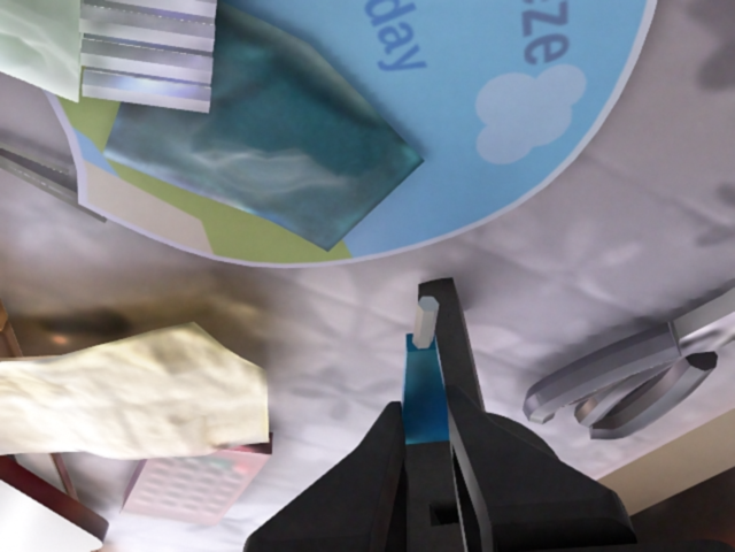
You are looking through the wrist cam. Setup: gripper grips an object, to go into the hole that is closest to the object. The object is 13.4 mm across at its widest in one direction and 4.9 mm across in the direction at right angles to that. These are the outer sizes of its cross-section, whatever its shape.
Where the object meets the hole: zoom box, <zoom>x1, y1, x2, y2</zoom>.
<zoom>240, 222, 570, 552</zoom>
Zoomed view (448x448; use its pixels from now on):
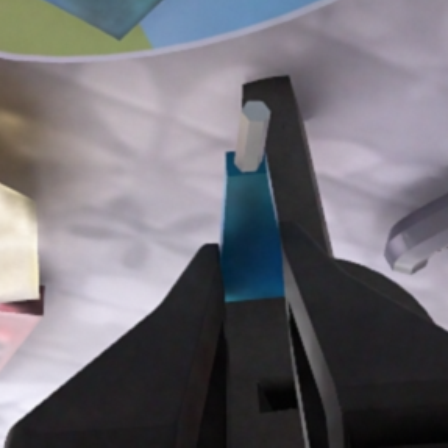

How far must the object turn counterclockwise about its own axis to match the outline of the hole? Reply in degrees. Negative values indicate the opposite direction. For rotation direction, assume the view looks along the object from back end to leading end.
1

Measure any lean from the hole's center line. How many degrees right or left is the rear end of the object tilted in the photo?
11° right.

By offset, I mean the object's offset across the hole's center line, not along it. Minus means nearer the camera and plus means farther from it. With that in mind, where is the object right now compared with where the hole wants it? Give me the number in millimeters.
+8.7 mm

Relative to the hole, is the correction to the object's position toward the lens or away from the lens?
Toward the lens

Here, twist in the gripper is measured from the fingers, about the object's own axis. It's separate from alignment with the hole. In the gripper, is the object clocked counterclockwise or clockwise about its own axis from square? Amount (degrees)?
clockwise, 1°
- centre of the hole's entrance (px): [296, 390]
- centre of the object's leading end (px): [253, 289]
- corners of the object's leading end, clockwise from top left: [217, 279], [288, 276], [290, 299], [218, 302]
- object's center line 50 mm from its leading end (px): [247, 121]
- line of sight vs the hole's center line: 26°
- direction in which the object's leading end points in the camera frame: [0.08, 0.66, 0.74]
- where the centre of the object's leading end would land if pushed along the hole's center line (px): [282, 353]
